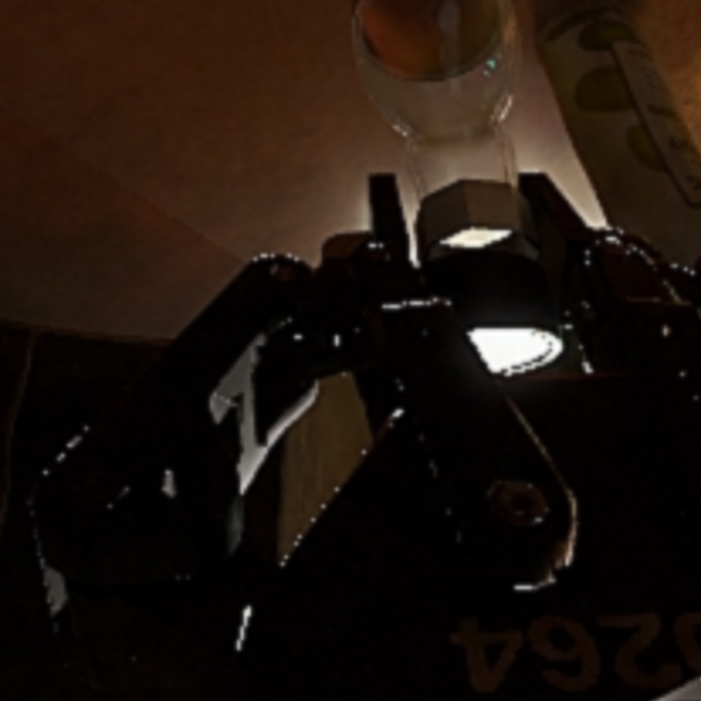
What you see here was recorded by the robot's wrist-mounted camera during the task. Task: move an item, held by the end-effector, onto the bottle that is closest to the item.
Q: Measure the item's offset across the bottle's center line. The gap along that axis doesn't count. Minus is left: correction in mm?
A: 3.6 mm
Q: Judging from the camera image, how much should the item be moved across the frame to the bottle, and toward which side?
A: 3.6 mm toward the right
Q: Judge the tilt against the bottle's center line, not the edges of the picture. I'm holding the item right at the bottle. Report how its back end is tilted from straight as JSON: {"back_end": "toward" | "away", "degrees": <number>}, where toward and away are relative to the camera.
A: {"back_end": "away", "degrees": 9}
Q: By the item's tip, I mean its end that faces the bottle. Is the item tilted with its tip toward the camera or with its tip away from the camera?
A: It's tilted 9° with its tip toward the camera.
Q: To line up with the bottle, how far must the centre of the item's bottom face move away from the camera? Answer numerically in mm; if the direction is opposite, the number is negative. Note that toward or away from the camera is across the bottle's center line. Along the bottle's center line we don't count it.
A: -0.4
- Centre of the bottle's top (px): [480, 261]
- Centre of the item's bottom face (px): [468, 282]
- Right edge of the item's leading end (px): [545, 272]
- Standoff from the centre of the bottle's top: 4.8 mm
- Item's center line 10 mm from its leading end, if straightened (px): [475, 321]
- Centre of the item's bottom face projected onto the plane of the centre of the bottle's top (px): [465, 264]
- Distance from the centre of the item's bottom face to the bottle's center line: 3.6 mm
